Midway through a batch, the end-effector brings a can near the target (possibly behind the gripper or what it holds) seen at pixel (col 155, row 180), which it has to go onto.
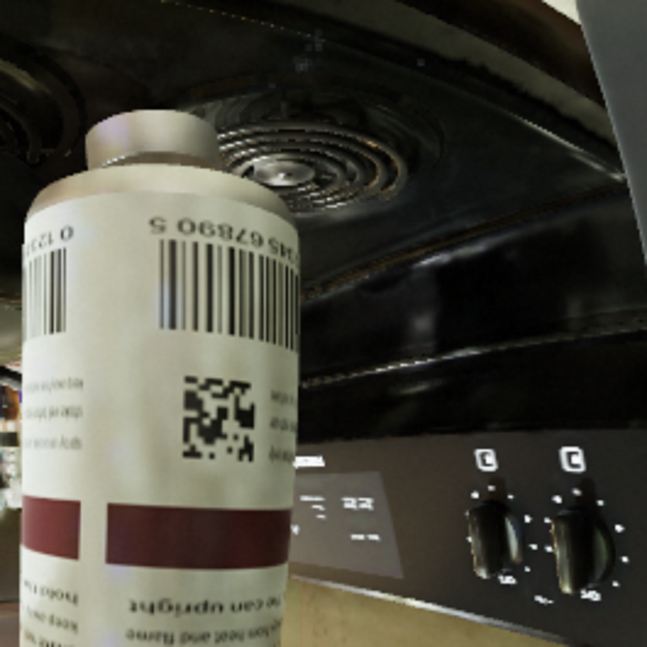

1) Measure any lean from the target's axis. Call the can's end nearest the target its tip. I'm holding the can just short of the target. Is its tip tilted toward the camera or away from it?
Toward the camera.
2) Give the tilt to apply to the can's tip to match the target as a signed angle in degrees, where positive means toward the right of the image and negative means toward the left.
-5°
